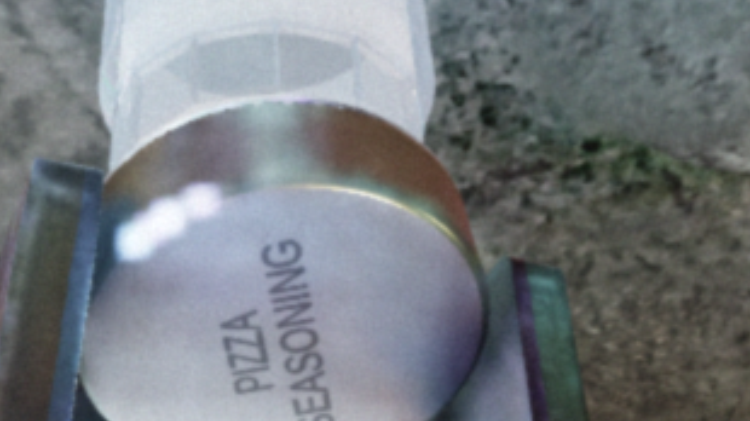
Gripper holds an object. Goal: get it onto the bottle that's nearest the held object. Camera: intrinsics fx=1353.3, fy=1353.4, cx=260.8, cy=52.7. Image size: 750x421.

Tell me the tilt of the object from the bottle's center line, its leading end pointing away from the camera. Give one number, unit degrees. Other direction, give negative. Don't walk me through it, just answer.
13
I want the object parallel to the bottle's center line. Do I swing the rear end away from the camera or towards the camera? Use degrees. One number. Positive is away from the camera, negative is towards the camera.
13
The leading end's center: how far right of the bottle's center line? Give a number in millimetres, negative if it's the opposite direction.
0.0
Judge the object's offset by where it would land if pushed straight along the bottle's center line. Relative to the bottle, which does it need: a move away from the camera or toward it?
away
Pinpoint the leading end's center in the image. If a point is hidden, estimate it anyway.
[272, 254]
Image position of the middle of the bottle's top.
[270, 190]
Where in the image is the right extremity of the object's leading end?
[465, 239]
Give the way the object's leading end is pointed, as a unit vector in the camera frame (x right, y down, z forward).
[-0.09, -0.55, 0.83]
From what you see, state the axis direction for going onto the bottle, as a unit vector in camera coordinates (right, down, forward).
[-0.02, -0.73, 0.68]
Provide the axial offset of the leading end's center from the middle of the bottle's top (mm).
10.9 mm
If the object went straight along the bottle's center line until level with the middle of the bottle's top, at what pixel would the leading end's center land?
[270, 179]
